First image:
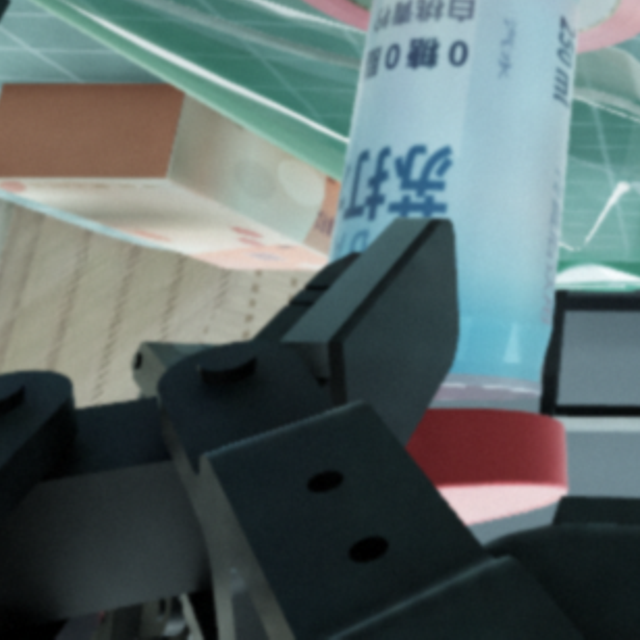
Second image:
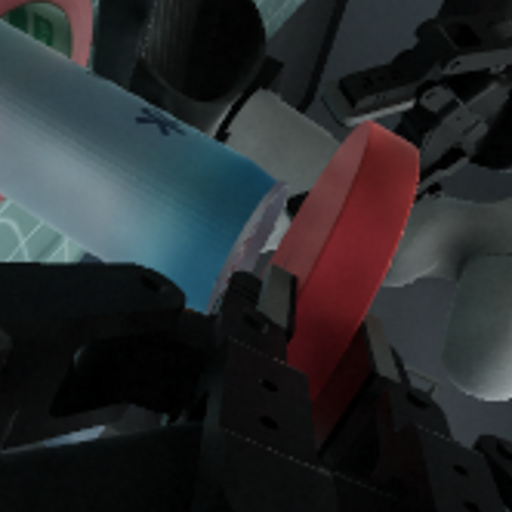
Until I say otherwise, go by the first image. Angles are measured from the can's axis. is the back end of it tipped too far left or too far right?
right
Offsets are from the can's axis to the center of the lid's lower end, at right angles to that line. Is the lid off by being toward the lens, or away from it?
Away from the lens, 16.9 mm.
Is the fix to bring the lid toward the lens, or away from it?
Toward the lens, 16.9 mm.
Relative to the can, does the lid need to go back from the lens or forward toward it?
Forward toward the lens, 16.9 mm.
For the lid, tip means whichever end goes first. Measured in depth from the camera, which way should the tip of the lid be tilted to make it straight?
Toward the camera
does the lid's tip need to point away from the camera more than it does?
no
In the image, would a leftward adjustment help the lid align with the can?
No
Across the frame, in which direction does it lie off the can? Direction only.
left
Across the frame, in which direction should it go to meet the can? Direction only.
right
